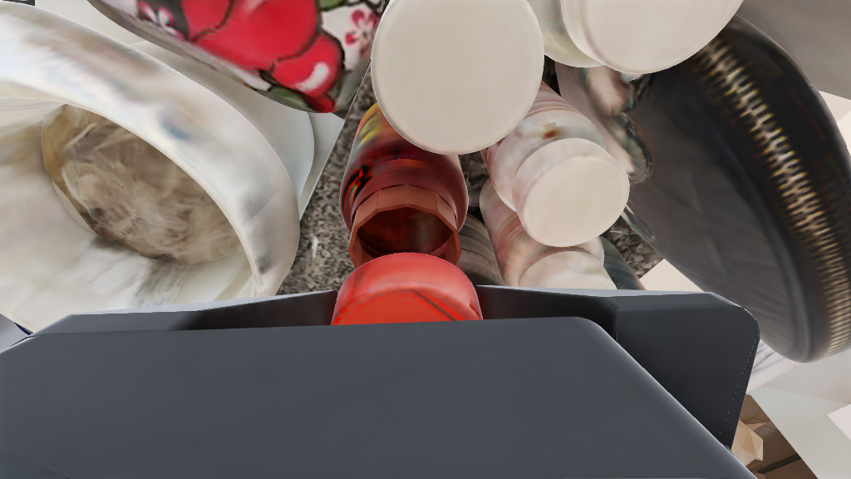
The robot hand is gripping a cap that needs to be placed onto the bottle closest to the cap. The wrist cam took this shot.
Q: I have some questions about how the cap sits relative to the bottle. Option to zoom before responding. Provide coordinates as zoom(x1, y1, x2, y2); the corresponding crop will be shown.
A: zoom(270, 160, 500, 390)
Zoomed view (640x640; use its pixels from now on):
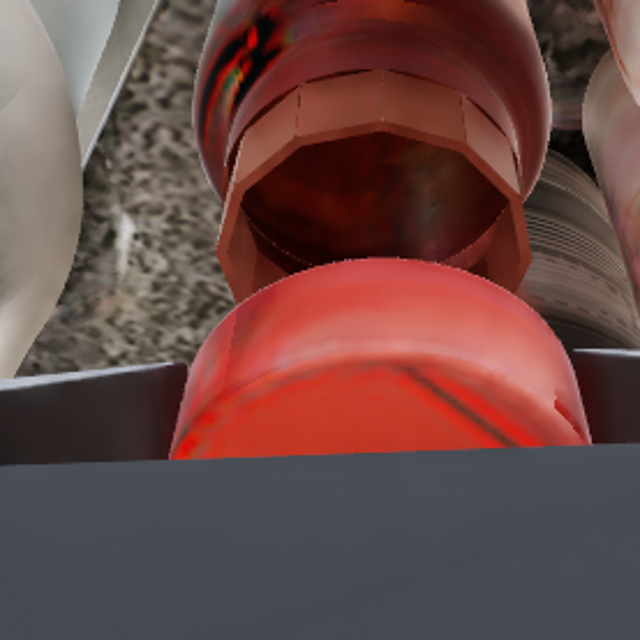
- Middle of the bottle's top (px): (375, 256)
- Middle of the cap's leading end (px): (383, 412)
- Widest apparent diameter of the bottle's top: 312 px
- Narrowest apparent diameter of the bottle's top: 243 px
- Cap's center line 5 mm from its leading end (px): (383, 443)
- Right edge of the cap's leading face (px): (577, 409)
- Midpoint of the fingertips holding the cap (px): (382, 408)
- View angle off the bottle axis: 39 degrees
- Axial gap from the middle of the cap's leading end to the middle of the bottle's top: 19.9 mm

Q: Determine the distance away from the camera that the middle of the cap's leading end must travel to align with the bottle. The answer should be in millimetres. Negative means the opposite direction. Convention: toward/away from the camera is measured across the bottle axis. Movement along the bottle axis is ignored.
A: -8.1

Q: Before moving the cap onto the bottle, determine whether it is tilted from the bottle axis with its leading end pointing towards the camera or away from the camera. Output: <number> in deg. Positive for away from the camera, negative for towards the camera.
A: +3

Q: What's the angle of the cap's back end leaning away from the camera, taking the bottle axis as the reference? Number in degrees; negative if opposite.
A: -3
